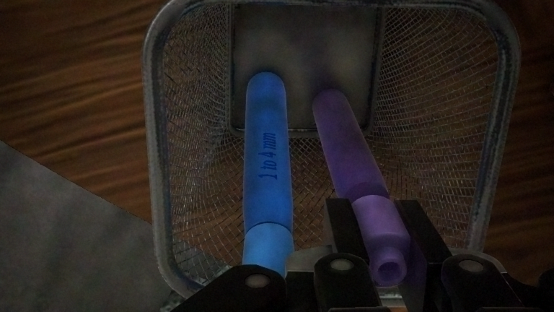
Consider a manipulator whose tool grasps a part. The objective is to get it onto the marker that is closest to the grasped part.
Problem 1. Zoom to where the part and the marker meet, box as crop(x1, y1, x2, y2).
crop(280, 112, 480, 312)
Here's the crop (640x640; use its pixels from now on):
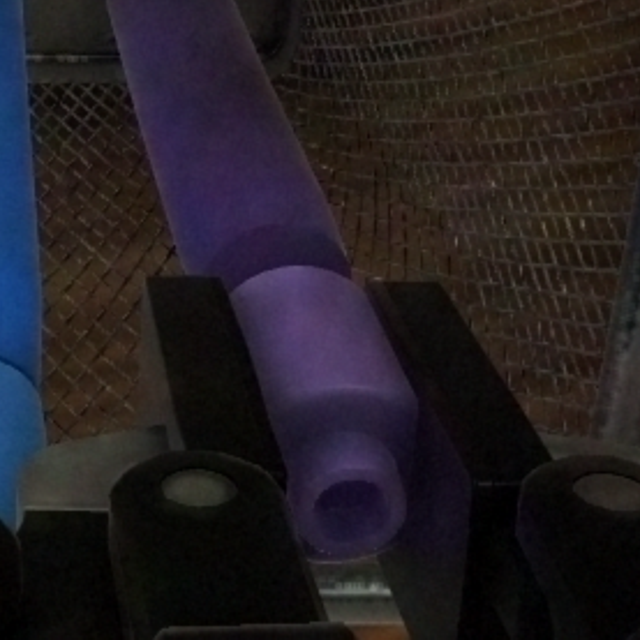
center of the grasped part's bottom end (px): [292, 337]
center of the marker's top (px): [276, 290]
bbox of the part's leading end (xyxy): [205, 261, 379, 409]
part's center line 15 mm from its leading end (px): [322, 432]
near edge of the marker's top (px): [255, 226]
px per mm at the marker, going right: 10.0
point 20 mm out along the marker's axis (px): [313, 400]
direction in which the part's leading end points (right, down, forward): [-0.02, -0.44, 0.90]
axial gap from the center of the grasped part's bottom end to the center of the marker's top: 18 mm
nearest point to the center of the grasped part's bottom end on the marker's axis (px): [309, 388]
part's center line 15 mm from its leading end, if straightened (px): [323, 430]
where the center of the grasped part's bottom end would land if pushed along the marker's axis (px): [260, 242]
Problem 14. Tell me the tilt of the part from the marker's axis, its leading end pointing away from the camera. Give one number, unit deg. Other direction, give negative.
-0.6
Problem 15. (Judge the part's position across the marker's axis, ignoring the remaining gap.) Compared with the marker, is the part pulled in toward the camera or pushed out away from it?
Pulled in
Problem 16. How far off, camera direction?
6 mm too close to the camera.
